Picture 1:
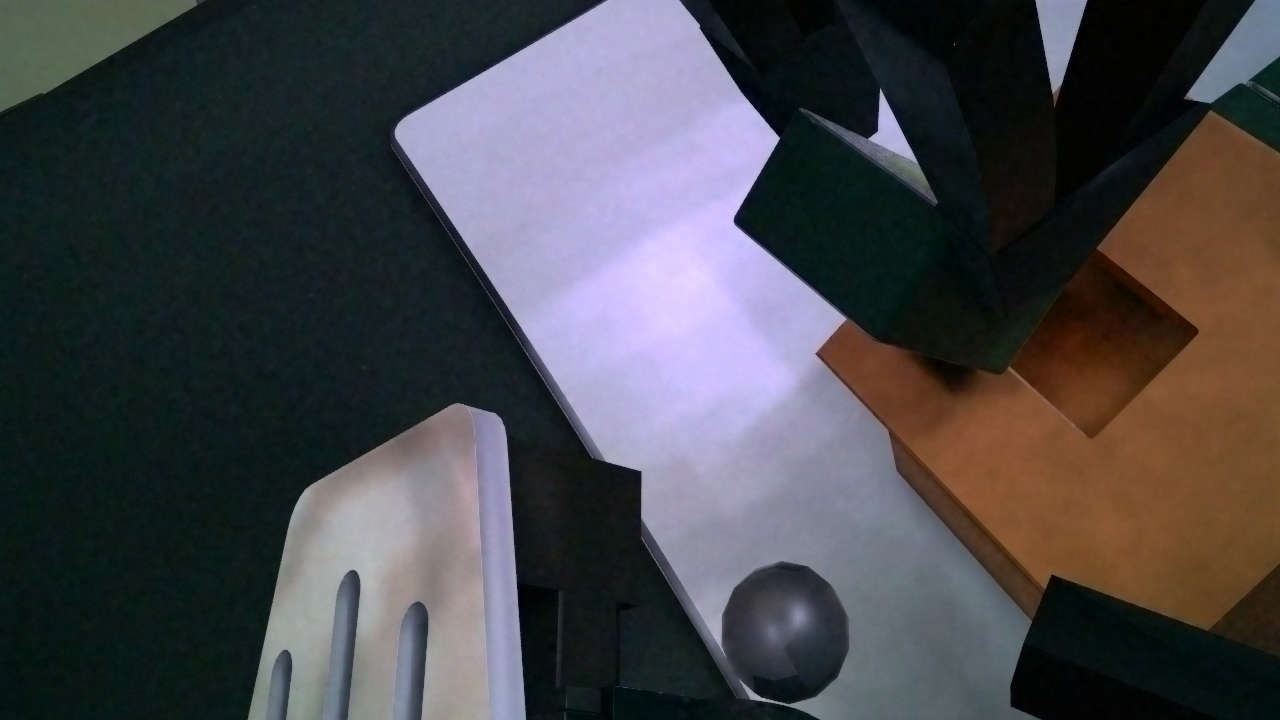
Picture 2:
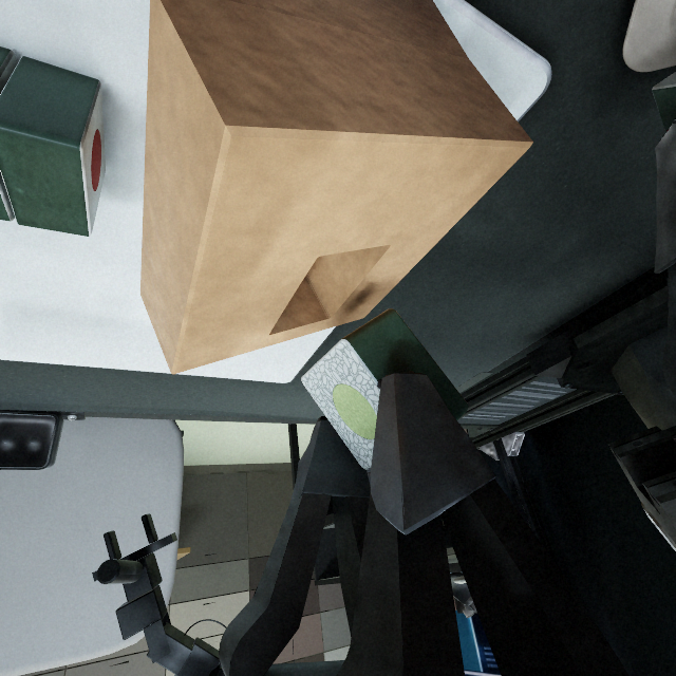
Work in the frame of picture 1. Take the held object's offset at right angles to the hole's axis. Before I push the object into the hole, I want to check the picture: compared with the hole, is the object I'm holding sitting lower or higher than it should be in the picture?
higher
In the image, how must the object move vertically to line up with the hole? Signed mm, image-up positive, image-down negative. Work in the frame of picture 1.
-6 mm
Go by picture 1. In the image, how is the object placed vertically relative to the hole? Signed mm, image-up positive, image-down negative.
+6 mm
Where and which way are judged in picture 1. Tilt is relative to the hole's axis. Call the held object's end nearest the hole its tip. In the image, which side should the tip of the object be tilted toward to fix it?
Left
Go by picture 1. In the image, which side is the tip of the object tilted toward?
Right
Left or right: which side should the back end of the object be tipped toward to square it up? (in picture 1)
Right
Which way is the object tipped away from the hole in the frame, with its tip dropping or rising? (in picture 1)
rising
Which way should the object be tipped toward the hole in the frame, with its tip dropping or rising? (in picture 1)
dropping
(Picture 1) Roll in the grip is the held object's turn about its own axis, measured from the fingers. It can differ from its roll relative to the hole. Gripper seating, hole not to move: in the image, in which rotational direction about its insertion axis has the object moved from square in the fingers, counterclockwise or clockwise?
Counterclockwise
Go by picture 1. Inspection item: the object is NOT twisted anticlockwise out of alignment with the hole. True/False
False
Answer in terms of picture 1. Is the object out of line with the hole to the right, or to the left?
left
